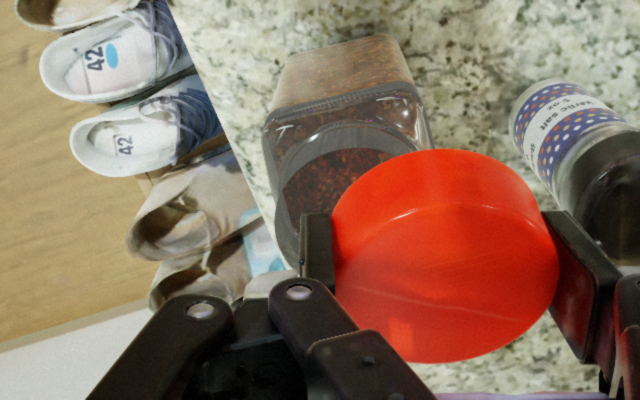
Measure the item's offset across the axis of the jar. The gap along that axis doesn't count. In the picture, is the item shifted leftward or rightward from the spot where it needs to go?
It's shifted rightward.
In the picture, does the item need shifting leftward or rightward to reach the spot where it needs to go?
It needs shifting leftward.
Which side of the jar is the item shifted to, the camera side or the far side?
The camera side, 5.4 mm.
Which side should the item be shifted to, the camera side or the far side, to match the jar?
The far side, 5.4 mm.
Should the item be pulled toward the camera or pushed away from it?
pushed
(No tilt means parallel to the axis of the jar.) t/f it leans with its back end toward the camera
false
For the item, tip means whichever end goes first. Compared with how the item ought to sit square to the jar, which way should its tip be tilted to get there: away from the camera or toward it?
Away from the camera
